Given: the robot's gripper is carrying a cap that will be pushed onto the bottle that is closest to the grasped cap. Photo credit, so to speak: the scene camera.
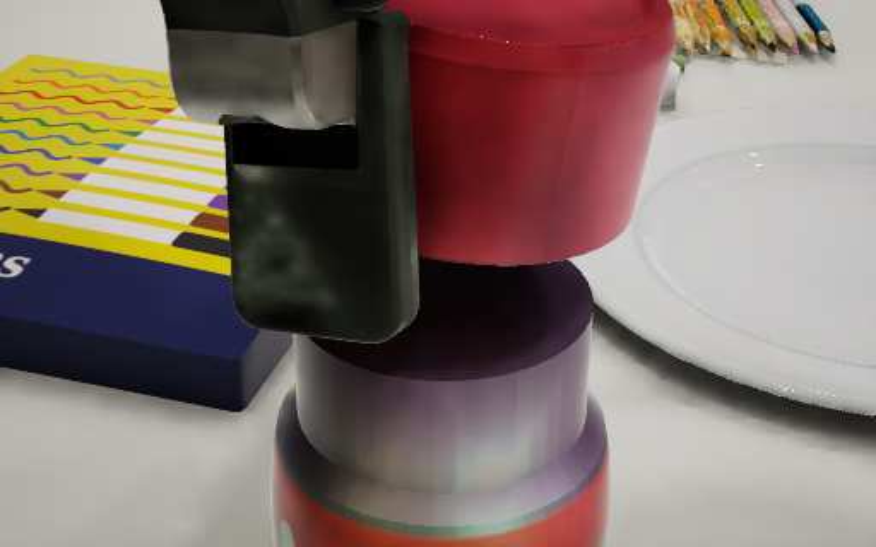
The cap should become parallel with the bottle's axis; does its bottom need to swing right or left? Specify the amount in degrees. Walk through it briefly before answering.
Bottom at (444, 172)
20 mm back along its center line: (468, 28)
If it were straight, that would be at (446, 28)
The difference has a component of 22.4 px right
At about 7.98 px/mm, that's 22.4 / 7.98 = 2.8 mm
Its top leans asin(2.8 / 20) = 8° that way, so its bottom points left
Answer: Right, 8°

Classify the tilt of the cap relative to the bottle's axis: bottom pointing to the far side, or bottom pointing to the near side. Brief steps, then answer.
If it were straight, the cap would be seen about 64° from end-on
It's seen about 67° from end-on
Its top leans 67 - 64 = 3° to the far side, so its bottom points to the near side
Answer: Near side
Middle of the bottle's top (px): (443, 293)
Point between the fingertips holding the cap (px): (423, 256)
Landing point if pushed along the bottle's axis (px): (442, 293)
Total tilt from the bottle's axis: 8°
